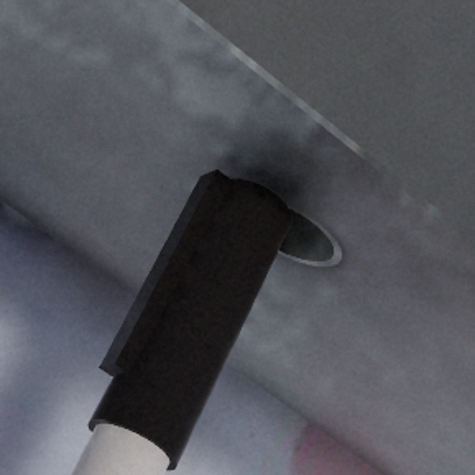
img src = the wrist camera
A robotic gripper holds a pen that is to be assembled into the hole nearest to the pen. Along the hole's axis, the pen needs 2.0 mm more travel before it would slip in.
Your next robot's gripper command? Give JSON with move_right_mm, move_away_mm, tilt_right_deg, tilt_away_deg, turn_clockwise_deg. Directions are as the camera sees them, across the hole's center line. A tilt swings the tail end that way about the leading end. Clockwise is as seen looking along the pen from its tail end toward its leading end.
{"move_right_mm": 4.3, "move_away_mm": 9.5, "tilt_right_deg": -3, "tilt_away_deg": 5, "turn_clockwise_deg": 0}
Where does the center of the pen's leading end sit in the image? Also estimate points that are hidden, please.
(250, 194)
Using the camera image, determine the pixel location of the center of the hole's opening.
(274, 223)
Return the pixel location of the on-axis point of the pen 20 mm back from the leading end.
(179, 334)
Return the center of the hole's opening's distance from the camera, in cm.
20.2 cm
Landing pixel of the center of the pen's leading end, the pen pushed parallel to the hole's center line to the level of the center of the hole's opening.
(258, 181)
